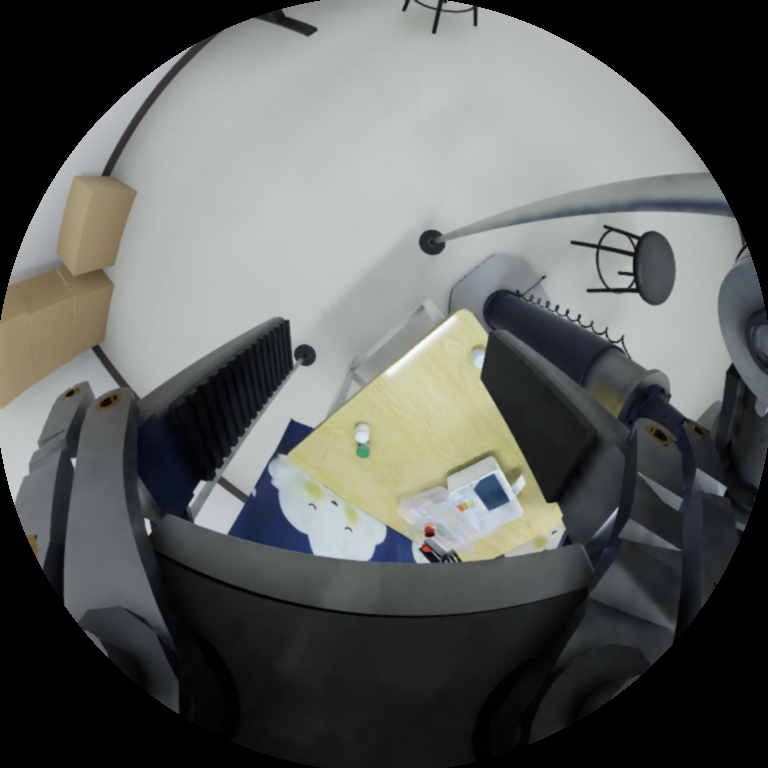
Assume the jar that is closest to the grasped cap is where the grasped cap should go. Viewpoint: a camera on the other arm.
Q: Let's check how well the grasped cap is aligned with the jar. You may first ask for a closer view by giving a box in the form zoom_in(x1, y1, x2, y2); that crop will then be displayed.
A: zoom_in(390, 500, 490, 600)
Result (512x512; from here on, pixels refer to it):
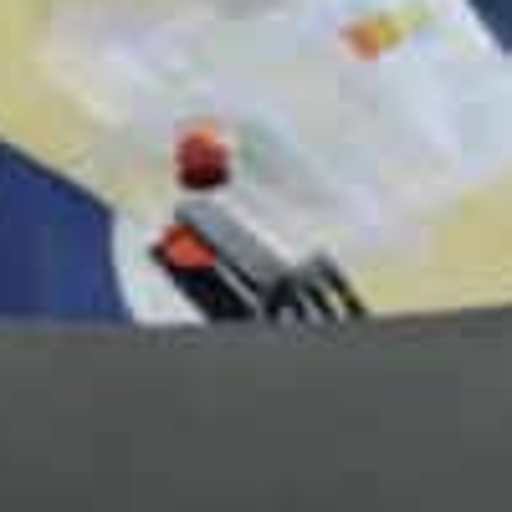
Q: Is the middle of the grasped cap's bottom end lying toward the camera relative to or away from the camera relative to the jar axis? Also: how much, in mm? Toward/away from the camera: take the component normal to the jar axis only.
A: Can't tell exactly from this view: probably between 4.0 mm toward and 19.0 mm away. A closer look or another angle would help.
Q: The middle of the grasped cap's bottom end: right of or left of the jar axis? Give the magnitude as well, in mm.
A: Hard to tell from this view: probably between 16.0 mm left and 4.0 mm left. A closer look or another angle would help.
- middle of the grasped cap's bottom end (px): x=195, y=232
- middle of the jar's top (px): x=204, y=178
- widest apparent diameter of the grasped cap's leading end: 66 px
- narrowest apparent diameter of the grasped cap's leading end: 32 px
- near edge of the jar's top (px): x=203, y=165
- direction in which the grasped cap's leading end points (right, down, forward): [0.03, -0.41, 0.91]
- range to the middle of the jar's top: 75.3 cm
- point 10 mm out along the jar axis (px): x=205, y=194
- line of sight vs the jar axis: 60°
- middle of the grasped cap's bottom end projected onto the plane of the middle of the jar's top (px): x=192, y=192
